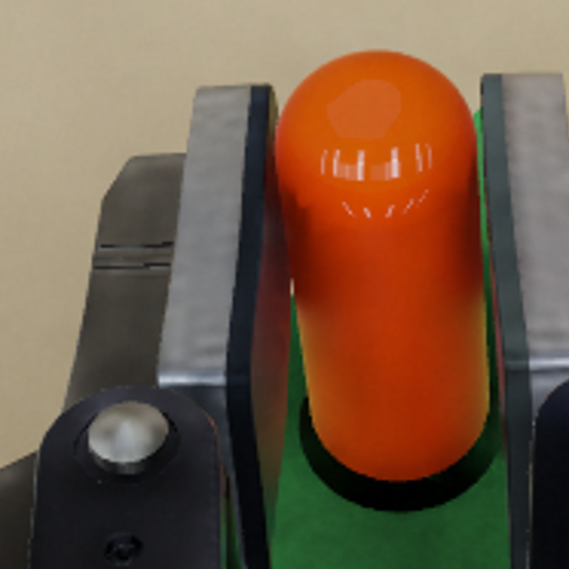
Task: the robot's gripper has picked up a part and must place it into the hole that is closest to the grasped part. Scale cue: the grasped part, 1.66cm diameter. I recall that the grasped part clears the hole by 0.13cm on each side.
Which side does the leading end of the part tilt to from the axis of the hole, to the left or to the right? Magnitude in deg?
1 degree right
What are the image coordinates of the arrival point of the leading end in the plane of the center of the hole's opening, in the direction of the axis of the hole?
(400, 420)
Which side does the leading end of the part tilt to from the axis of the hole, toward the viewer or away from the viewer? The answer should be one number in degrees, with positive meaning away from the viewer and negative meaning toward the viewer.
4
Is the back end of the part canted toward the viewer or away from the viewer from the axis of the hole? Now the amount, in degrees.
4 degrees toward
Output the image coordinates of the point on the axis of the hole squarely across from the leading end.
(399, 402)
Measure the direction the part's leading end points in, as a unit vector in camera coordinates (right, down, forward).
[0.05, 0.59, 0.81]
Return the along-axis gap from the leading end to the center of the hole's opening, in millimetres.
3.2
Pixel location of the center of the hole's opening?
(400, 421)
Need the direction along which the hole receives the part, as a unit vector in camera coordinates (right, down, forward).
[0.04, 0.64, 0.77]
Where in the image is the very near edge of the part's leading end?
(404, 483)
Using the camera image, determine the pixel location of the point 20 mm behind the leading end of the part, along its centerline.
(389, 291)
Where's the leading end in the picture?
(399, 402)
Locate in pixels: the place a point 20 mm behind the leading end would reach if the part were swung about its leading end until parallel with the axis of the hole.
(392, 278)
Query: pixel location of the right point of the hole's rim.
(503, 414)
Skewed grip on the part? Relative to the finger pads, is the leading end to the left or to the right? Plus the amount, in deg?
0 degrees
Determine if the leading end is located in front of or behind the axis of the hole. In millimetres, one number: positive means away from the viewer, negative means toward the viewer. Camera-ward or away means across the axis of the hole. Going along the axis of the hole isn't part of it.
0.1
